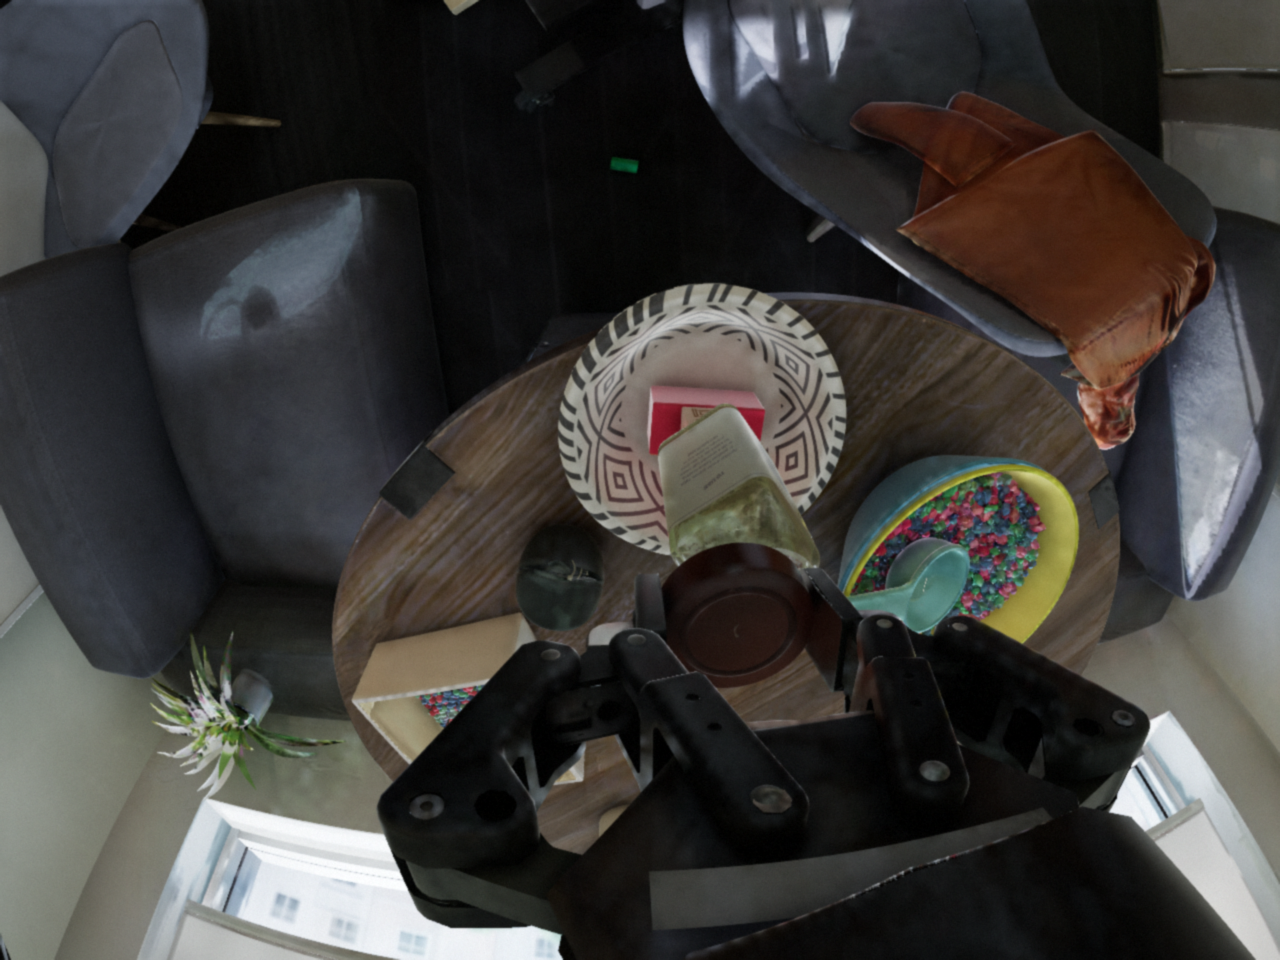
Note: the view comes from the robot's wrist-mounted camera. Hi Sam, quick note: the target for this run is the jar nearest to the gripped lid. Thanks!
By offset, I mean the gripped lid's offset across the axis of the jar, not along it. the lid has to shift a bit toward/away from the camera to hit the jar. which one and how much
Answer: away, 9.3 mm
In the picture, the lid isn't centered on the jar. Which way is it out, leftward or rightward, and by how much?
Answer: Leftward, 9.4 mm
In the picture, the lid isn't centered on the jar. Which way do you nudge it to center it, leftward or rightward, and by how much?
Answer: Rightward, 9.4 mm
